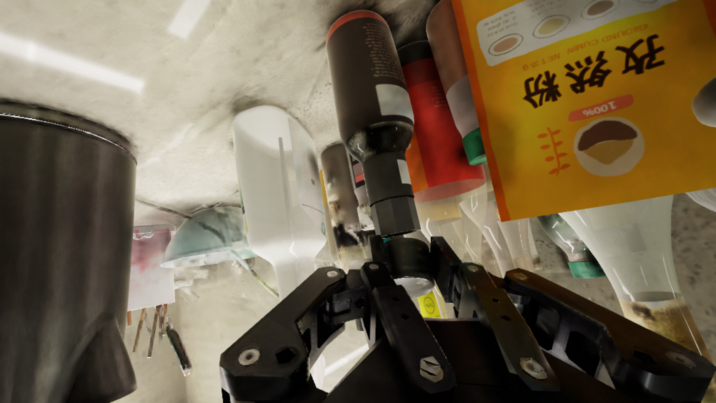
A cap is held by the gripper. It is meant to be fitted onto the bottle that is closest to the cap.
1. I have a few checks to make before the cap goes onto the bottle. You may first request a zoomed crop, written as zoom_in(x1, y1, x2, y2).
zoom_in(360, 200, 460, 300)
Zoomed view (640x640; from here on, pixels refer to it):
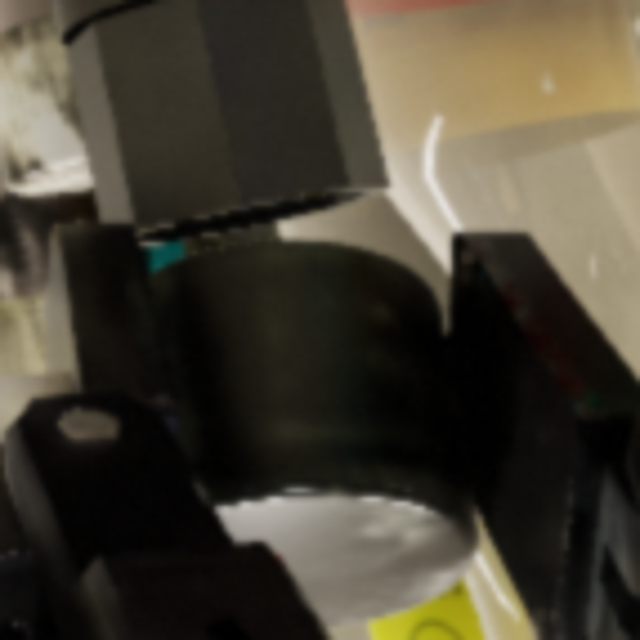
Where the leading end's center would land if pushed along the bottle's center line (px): [246, 220]

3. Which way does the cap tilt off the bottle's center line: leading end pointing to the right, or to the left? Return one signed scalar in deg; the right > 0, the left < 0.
4.9

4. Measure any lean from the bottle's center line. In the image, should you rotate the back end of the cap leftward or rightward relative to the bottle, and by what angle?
Rightward, 4.9°

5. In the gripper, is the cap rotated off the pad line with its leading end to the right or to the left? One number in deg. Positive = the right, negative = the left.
-0.6
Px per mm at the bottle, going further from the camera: 0.8

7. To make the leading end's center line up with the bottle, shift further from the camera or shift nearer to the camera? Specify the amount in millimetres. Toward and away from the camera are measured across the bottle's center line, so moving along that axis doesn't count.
Can't tell exactly from this view: somewhere between 9.0 mm nearer and 14.0 mm further. A closer look or another angle would help.
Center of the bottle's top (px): [246, 218]
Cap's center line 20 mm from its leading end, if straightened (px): [317, 534]
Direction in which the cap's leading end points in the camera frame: [-0.01, -0.77, 0.64]

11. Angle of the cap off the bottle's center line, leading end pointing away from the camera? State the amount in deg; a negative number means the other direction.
27.9

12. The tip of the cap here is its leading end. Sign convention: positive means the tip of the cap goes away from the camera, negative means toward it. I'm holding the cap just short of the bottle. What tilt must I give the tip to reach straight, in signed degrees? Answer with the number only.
-27.9
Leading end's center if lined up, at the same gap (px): [270, 327]
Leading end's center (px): [270, 328]
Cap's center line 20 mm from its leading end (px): [294, 521]
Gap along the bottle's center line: 10.9 mm
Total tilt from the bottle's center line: 28.3°
